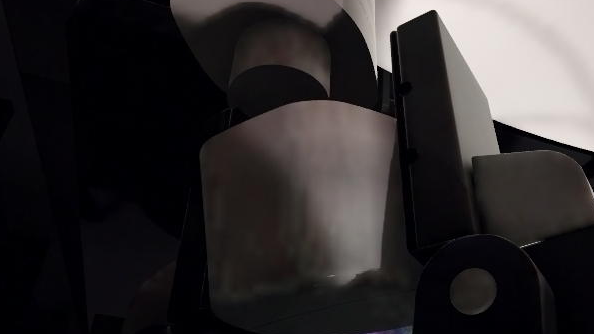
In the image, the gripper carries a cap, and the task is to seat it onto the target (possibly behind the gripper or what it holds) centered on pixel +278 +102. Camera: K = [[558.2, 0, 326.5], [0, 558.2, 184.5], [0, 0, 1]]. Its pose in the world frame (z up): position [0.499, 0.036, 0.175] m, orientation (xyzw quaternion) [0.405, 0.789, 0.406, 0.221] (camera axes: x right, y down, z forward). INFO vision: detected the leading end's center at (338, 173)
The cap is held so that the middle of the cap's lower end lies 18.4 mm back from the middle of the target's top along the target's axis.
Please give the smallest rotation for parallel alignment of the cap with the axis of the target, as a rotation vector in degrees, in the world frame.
[15, -5, 0]
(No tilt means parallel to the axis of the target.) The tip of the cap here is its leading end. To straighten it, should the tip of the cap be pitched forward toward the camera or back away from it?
The tip should be pitched back away from the camera.
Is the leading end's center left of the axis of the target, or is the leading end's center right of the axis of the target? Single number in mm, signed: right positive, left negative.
10.4
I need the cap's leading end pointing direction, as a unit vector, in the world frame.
[-0.08, -0.25, -0.96]
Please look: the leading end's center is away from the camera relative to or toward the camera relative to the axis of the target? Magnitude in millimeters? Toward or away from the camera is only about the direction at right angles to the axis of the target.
5.1 mm toward
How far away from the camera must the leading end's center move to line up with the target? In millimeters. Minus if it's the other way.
5.1
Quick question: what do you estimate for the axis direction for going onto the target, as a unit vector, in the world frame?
[0.00, 0.00, -1.00]
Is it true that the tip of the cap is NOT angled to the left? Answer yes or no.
no
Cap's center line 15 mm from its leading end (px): (354, 270)
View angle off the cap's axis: 67°
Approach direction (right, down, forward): [0.02, -0.82, 0.57]
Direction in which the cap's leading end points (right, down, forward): [-0.14, -0.91, 0.38]
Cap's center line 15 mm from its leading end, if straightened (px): (337, 263)
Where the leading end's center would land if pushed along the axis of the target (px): (339, 86)
